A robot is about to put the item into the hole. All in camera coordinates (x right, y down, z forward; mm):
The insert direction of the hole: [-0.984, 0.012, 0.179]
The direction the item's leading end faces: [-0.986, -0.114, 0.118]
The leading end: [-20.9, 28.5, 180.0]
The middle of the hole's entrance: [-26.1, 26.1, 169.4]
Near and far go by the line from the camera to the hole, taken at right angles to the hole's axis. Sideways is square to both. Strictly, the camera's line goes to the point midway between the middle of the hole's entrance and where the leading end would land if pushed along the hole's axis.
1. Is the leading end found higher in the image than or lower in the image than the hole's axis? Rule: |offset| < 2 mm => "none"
none
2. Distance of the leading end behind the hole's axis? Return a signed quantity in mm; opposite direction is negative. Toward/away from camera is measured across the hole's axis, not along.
+12
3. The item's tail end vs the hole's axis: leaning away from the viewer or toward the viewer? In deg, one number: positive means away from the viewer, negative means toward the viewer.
+5
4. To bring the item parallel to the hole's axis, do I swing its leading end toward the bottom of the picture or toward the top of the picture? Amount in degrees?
7° down
